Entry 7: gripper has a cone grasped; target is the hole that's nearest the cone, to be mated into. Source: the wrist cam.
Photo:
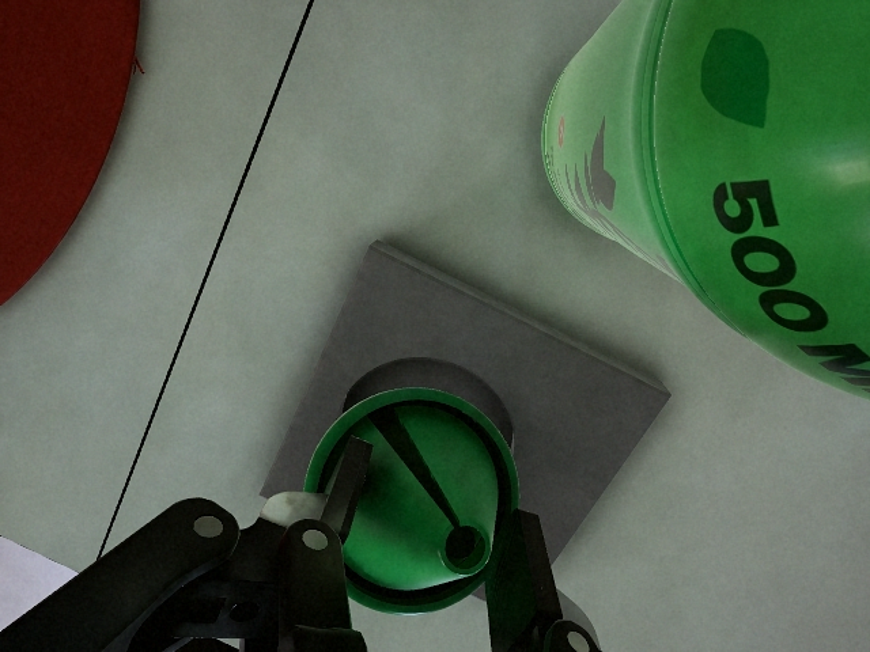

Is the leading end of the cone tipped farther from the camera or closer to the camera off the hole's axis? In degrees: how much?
farther, 29 degrees

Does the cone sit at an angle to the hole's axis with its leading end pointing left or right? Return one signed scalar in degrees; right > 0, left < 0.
-11

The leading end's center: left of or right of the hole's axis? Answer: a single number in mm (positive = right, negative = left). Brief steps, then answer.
Leading end at (411, 493), hole at (423, 441)
Gap along the axis ≈ 35.2 mm
Pushed straight in, it lands at (424, 440)
Its miss has a component of 0.8 px right
Scale that way ≈ 2.54 px/mm
Offset = 0.8 / 2.54 = 0.3 mm
Answer: 0.3
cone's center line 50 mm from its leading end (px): (445, 527)
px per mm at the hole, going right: 2.5
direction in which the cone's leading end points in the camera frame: [-0.21, 0.14, 0.97]
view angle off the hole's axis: 30 degrees
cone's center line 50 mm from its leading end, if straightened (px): (382, 614)
